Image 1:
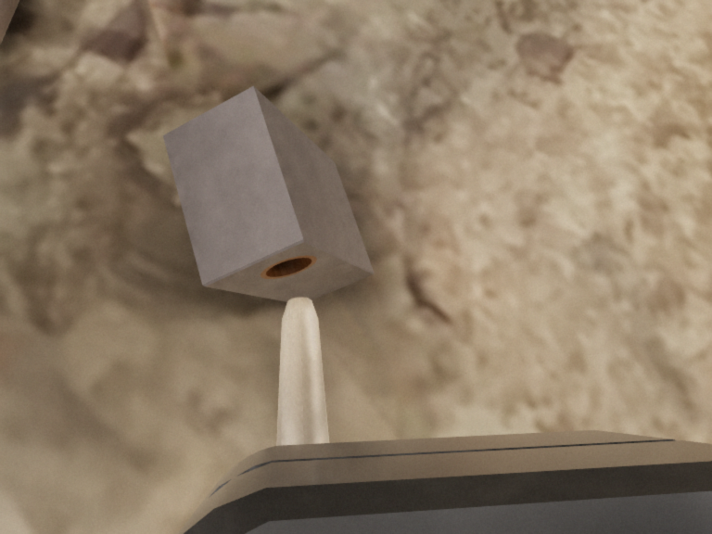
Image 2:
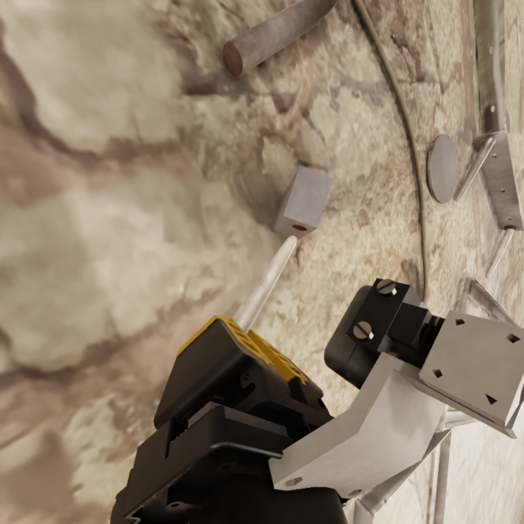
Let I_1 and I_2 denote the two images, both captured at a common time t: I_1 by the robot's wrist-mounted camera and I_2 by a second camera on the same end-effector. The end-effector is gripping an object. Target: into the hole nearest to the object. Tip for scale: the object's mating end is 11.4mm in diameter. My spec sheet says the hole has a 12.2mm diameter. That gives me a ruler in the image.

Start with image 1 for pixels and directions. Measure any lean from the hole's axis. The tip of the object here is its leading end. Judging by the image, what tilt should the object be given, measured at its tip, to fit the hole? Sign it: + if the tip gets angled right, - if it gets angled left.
-16°
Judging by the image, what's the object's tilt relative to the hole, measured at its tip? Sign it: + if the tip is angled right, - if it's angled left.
16°
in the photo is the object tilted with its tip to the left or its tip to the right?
right
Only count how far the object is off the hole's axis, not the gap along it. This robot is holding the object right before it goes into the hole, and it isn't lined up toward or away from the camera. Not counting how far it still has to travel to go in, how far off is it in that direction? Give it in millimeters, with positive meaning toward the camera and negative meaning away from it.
-3.6 mm
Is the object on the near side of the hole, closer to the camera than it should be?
No
